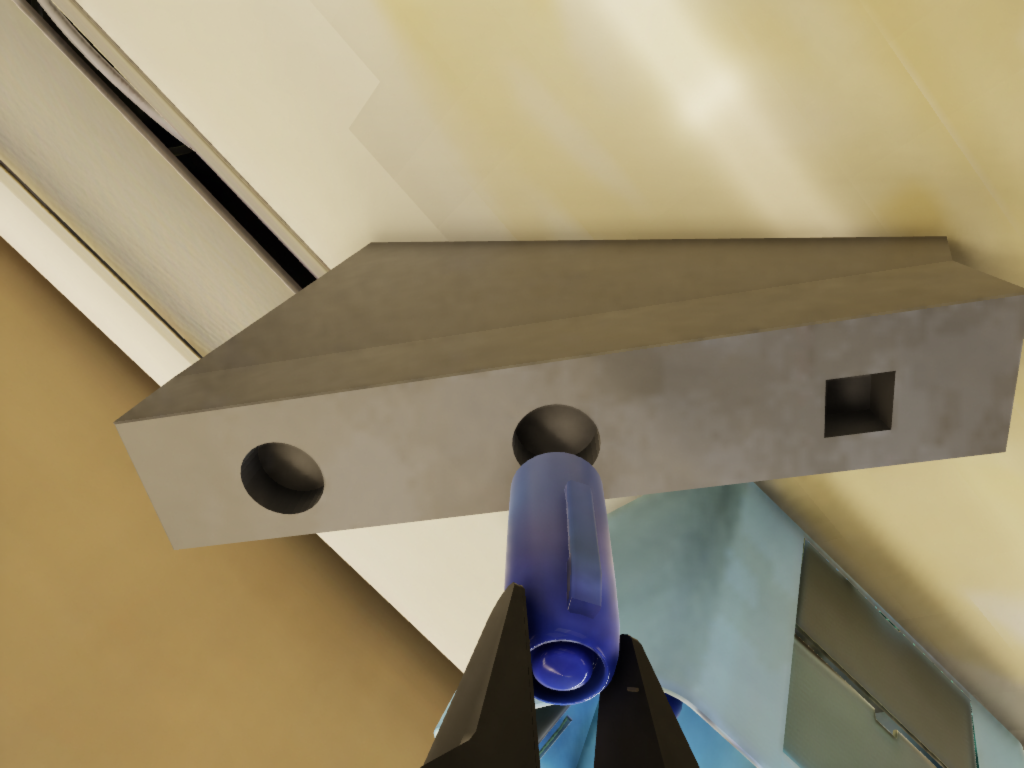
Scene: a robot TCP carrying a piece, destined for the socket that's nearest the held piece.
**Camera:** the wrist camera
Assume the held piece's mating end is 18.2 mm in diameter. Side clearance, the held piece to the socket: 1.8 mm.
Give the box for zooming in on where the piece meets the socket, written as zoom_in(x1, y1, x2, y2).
zoom_in(390, 238, 920, 768)
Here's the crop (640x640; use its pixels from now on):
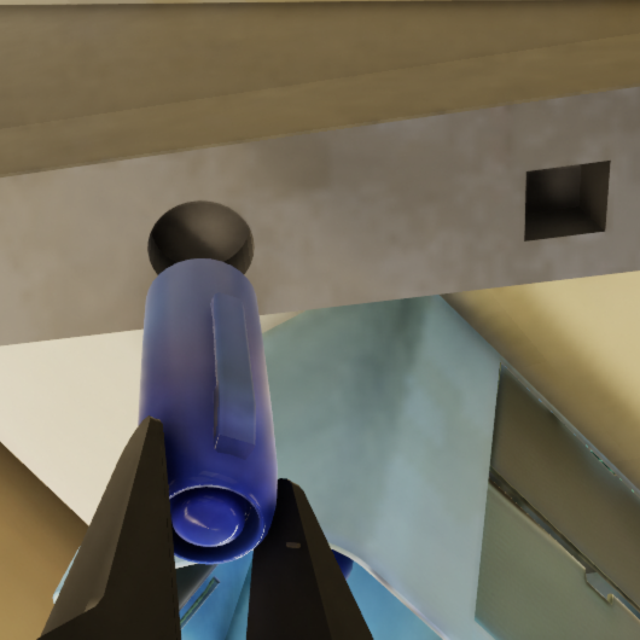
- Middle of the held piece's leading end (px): (201, 304)
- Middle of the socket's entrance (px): (200, 248)
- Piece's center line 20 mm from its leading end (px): (204, 384)
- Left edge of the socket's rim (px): (147, 250)
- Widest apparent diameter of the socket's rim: 107 px
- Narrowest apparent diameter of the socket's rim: 93 px
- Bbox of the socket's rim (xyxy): [147, 200, 254, 294]
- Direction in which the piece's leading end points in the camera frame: [0.04, -0.41, 0.91]
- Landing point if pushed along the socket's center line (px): (198, 217)
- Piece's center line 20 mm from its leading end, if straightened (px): (204, 384)
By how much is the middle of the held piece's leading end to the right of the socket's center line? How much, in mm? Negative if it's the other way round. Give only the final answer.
0
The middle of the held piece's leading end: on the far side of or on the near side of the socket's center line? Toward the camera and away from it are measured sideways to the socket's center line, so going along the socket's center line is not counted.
Near side
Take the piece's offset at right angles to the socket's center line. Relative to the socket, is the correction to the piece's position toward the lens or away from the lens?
Away from the lens
